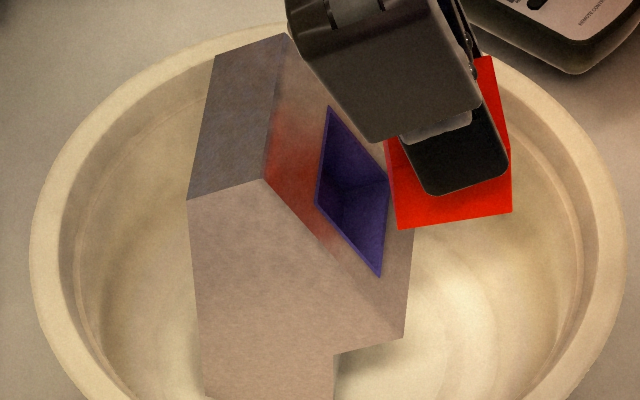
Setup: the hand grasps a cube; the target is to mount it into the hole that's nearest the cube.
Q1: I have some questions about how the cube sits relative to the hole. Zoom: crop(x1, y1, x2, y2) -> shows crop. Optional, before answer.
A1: crop(270, 60, 610, 400)
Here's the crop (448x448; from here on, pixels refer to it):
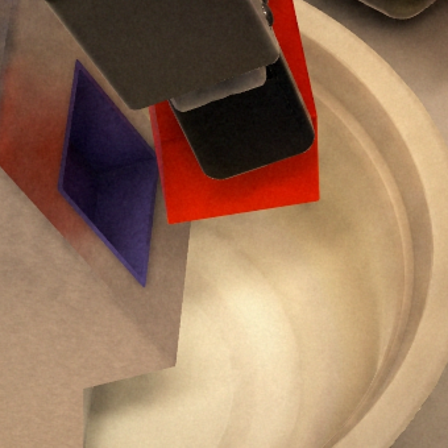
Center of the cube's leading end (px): [153, 121]
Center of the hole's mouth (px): [110, 173]
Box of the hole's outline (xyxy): [61, 67, 156, 279]
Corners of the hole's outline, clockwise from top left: [79, 67], [156, 159], [141, 279], [61, 188]
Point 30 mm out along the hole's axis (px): [246, 134]
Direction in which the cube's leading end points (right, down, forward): [-0.99, 0.14, 0.00]
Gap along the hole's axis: 13 mm
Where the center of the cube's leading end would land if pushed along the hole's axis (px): [94, 139]
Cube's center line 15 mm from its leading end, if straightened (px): [222, 101]
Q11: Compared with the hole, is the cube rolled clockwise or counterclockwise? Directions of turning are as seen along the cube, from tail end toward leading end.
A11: Counterclockwise
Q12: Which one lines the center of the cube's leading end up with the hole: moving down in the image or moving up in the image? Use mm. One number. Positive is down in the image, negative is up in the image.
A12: 7
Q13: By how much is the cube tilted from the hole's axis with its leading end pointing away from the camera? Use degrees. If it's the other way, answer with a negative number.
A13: -27
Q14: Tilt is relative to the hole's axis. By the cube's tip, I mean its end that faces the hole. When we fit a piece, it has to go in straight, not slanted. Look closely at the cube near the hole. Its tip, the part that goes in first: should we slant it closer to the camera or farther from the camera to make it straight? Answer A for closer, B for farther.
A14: B
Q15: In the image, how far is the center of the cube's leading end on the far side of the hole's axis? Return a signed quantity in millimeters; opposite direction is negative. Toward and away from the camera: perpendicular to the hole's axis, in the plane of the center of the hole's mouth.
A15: -2
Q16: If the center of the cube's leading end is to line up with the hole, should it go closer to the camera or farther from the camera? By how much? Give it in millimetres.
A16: 2 mm farther
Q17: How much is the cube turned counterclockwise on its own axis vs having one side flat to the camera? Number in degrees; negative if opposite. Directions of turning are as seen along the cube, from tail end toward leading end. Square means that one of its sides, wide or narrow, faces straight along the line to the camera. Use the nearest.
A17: -35
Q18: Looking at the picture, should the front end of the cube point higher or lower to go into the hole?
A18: lower
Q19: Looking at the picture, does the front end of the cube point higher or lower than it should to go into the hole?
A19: higher
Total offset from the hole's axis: 8 mm
